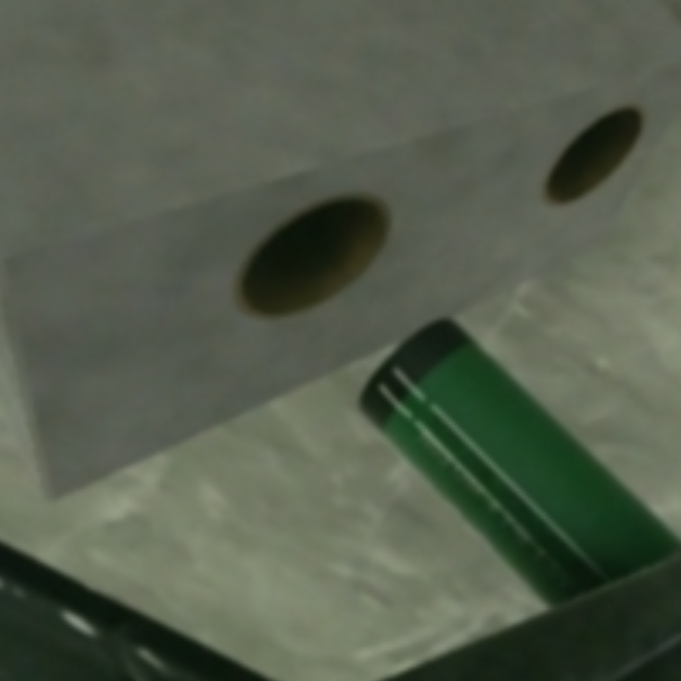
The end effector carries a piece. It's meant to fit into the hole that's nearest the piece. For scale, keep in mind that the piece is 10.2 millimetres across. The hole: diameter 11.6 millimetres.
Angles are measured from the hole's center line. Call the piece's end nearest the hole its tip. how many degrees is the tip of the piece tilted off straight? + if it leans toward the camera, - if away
+6°
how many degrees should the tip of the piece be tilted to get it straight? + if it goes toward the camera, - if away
-6°
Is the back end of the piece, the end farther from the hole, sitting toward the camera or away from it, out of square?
Away from it
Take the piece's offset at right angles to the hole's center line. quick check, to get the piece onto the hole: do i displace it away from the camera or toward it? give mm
toward the camera, 7.2 mm
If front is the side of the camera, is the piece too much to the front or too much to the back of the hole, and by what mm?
Too much to the back, 7.2 mm.
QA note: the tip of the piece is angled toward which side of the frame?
Left
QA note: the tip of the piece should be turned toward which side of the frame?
Right
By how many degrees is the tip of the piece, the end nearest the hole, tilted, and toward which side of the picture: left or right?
8° to the left
